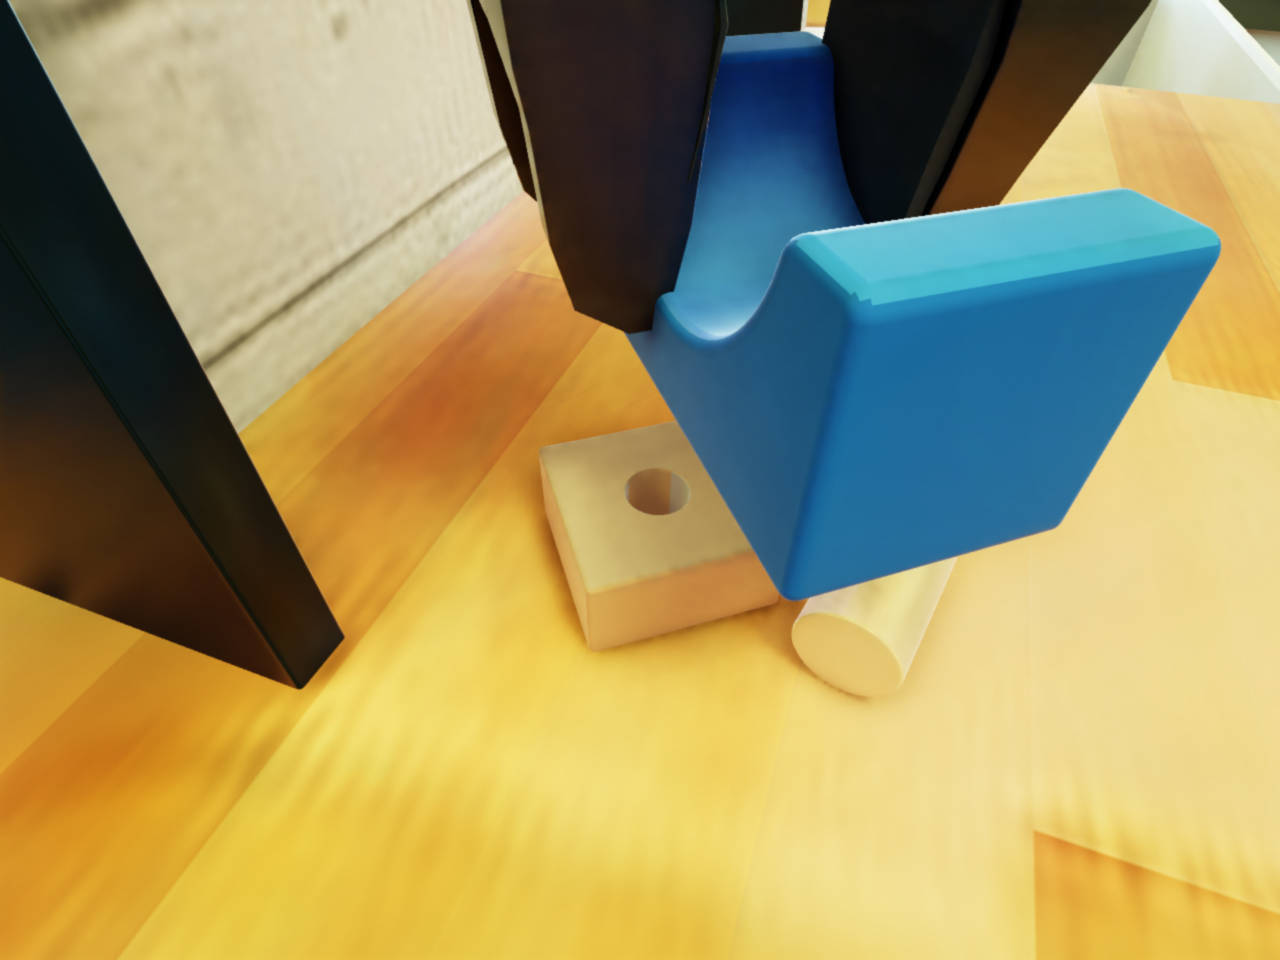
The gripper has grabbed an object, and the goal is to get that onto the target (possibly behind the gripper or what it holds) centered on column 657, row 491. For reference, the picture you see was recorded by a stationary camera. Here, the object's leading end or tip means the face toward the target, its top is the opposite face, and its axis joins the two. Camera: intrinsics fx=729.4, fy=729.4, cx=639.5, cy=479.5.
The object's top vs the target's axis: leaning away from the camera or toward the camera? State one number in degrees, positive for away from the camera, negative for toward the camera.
1

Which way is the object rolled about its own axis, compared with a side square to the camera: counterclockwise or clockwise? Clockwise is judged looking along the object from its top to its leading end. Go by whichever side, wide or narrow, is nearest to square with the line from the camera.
counterclockwise

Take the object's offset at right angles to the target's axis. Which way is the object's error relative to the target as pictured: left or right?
Right

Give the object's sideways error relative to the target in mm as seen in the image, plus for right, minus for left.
+13.9 mm

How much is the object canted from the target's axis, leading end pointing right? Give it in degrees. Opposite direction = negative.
0

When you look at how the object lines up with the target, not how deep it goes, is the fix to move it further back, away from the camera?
Yes

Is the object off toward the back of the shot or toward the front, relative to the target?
Toward the front

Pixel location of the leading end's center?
[777, 381]

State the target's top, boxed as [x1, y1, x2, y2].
[535, 410, 796, 596]

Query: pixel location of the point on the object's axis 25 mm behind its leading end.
[816, 163]

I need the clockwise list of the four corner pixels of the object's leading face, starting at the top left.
[588, 279], [773, 252], [1060, 534], [784, 613]

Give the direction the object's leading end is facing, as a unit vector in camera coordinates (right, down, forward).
[-0.02, 0.73, 0.69]

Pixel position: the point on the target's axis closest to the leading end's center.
[663, 353]

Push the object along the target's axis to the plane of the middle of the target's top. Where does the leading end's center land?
[753, 520]

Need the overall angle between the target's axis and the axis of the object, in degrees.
1 degree
